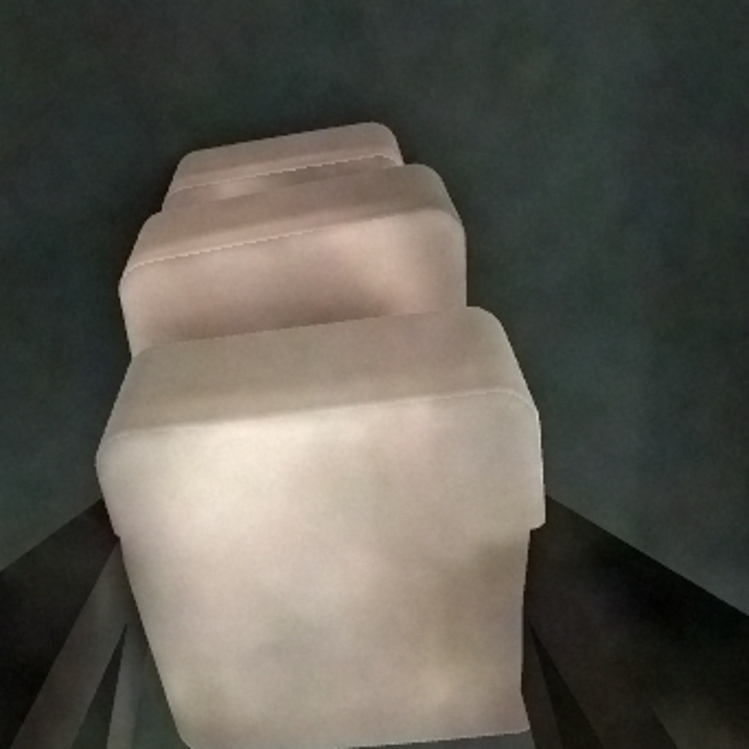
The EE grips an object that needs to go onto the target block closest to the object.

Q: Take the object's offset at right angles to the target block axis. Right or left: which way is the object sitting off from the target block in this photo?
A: right
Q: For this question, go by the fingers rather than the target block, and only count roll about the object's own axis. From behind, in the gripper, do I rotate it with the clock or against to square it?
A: with
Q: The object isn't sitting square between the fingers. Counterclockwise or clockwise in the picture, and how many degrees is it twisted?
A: Counterclockwise, 7°
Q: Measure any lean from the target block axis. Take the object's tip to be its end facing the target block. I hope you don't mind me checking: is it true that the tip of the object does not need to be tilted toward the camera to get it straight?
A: No
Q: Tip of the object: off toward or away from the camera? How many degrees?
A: Away, 2°
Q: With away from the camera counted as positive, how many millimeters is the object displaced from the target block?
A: 5.4 mm
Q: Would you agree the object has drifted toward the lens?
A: No
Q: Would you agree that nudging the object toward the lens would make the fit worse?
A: No
